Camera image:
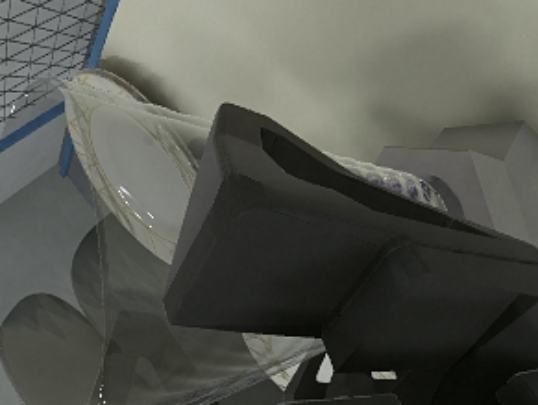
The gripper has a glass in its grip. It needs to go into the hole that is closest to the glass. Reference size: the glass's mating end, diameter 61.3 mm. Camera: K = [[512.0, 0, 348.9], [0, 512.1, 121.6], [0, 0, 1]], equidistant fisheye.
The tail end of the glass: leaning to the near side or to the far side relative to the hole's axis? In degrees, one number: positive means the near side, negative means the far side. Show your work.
Leading end at (393, 238)
50 mm back along its center line: (316, 247)
If it were straight, that would be at (300, 228)
The difference has a component of 15.2 px to the near side
At about 1.81 px/mm, that's 15.2 / 1.81 = 8.4 mm
Its tail end leans asin(8.4 / 50) = 10° that way, so its leading end points to the far side
=> +10

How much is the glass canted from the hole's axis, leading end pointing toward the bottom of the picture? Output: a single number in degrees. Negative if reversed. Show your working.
Leading end at (393, 238)
50 mm back along its center line: (316, 247)
If it were straight, that would be at (300, 228)
The difference has a component of 17.3 px toward the bottom of the picture
At about 2.84 px/mm, that's 17.3 / 2.84 = 6.1 mm
Its tail end leans asin(6.1 / 50) = 7° that way, so its leading end points toward the top of the picture
=> -7

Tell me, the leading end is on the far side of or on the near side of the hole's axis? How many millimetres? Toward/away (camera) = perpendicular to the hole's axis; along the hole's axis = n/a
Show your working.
Leading end at (393, 238), hole at (407, 241)
Gap along the axis ≈ 19.1 mm
Pushed straight in, it lands at (421, 241)
Its miss has a component of 13.5 px to the near side
Scale that way ≈ 1.71 px/mm
Offset = 13.5 / 1.71 = 7.9 mm
=> 7.9 mm to the near side

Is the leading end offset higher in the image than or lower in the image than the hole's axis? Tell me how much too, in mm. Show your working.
Leading end at (393, 238), hole at (407, 241)
Gap along the axis ≈ 19.1 mm
Pushed straight in, it lands at (421, 241)
Its miss has a component of 1.6 px toward the top of the picture
Scale that way ≈ 2.19 px/mm
Offset = 1.6 / 2.19 = 0.7 mm
=> 0.7 mm higher

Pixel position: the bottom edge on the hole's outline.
(400, 312)

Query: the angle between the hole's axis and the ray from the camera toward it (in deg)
40

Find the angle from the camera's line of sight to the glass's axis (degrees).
32

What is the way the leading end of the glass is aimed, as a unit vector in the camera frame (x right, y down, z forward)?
[0.60, 0.12, 0.79]

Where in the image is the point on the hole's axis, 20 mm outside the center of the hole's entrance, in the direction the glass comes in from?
(378, 238)

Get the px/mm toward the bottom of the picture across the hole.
2.2

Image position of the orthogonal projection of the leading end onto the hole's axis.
(379, 239)
